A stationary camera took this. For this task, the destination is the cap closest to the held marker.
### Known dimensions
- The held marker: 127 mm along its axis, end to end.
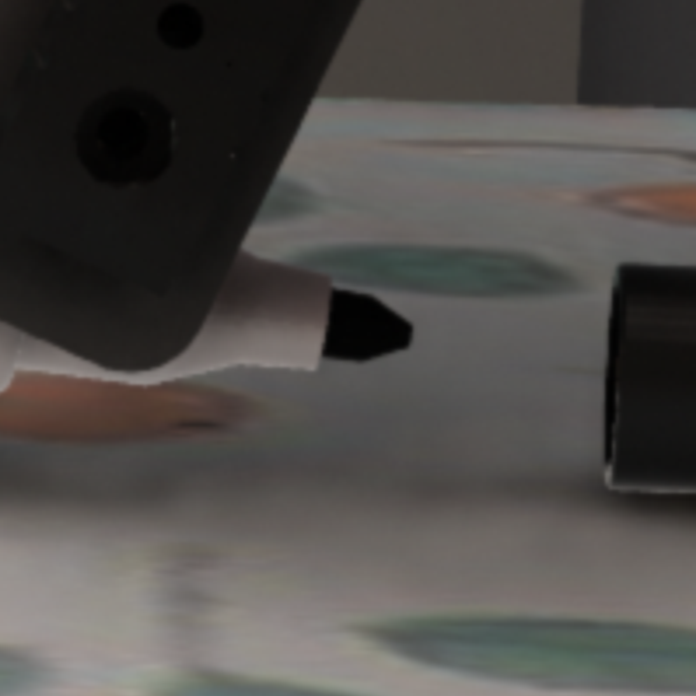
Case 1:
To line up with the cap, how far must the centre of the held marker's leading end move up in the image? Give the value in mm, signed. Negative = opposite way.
-2.1
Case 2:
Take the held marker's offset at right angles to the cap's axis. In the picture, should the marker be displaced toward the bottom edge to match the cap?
Yes
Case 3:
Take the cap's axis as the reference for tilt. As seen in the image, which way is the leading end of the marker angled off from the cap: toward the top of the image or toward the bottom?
bottom
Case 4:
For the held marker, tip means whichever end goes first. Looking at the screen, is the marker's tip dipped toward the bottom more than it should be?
Yes
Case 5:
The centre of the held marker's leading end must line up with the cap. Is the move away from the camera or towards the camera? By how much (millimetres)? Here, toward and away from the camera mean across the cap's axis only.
Unclear from this view: somewhere between 11.0 mm towards and 5.0 mm away. A closer look or another angle would help.
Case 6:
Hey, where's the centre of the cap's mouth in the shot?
(612,376)
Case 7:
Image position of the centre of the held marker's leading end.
(410,336)
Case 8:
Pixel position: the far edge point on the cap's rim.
(606,375)
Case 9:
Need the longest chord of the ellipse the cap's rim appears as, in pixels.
192 px
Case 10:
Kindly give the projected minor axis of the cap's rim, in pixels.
12 px
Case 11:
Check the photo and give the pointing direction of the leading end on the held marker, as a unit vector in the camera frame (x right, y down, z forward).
[0.98, 0.16, 0.11]
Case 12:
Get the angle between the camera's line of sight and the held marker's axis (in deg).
83°
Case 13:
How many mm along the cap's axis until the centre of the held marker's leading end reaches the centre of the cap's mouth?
13.7 mm
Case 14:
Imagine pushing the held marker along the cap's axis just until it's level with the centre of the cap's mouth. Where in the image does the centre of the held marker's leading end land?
(615,344)
